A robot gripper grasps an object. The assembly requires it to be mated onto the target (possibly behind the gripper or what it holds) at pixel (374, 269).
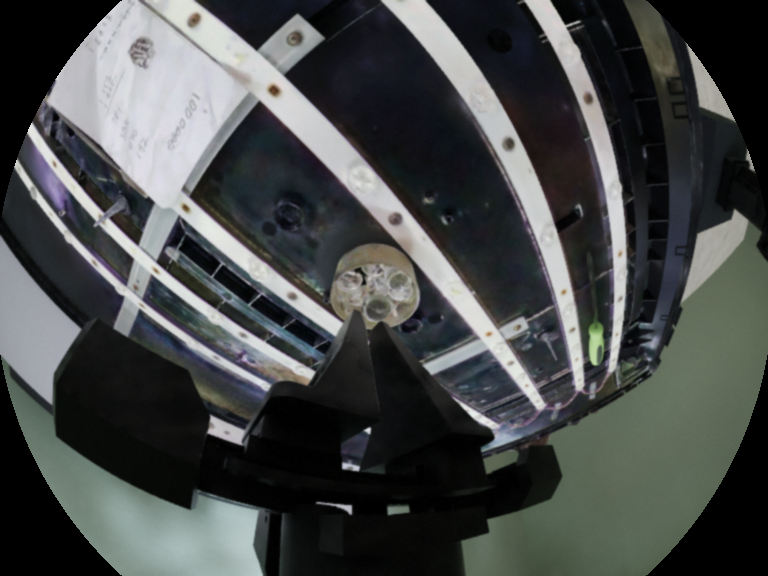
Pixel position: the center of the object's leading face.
[376, 307]
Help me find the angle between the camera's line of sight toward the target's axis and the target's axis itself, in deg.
37
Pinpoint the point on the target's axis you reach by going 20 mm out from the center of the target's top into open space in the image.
[374, 291]
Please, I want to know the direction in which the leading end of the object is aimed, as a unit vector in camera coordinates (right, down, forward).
[-0.17, -0.48, 0.86]
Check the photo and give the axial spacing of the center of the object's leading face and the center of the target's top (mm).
32
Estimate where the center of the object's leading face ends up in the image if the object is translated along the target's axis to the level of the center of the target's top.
[375, 269]
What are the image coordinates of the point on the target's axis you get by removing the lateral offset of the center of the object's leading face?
[374, 307]
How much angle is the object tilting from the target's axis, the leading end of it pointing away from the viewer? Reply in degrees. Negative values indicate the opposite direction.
12
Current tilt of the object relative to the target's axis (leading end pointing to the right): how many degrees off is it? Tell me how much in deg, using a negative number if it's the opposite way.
-8
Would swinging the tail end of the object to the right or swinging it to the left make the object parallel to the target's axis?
left
